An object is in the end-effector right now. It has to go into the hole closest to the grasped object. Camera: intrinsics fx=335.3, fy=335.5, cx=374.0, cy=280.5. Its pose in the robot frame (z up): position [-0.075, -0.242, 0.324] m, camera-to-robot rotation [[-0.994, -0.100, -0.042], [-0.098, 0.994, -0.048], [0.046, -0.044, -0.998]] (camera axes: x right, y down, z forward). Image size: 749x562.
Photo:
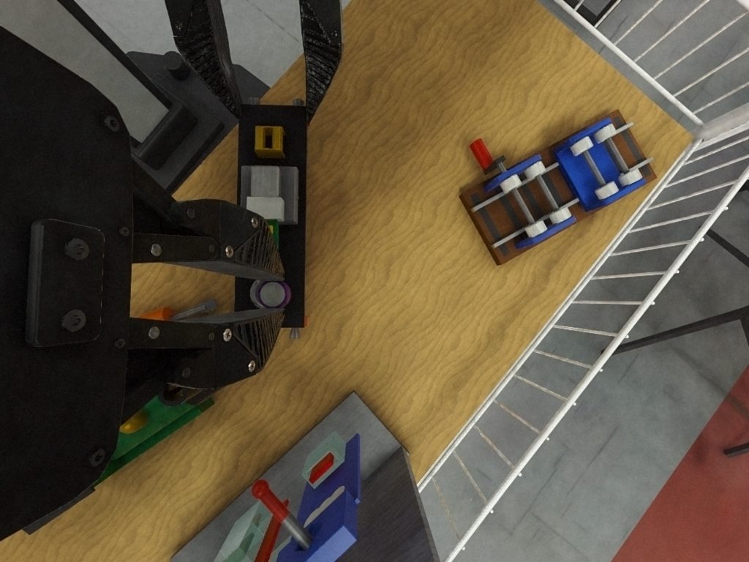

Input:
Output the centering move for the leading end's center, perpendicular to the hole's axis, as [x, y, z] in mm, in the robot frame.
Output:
[10.2, -0.1, 0.0]

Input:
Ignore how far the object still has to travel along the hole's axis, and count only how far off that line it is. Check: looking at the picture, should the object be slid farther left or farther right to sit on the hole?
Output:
Farther left

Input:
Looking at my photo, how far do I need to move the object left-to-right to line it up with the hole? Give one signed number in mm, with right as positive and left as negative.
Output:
-10 mm

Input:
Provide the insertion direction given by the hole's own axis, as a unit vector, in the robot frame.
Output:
[0.00, 0.00, -1.00]

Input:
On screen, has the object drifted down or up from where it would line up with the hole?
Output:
Down

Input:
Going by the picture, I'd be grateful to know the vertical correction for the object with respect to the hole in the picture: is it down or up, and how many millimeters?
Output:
Up, 1 mm

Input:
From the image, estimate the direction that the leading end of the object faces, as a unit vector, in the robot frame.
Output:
[0.00, 0.01, -1.00]
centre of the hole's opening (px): (267, 292)
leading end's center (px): (276, 294)
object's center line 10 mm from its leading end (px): (272, 294)
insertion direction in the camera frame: [-0.05, 0.04, 1.00]
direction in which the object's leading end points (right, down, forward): [-0.04, 0.05, 1.00]
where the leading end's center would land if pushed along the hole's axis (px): (282, 294)
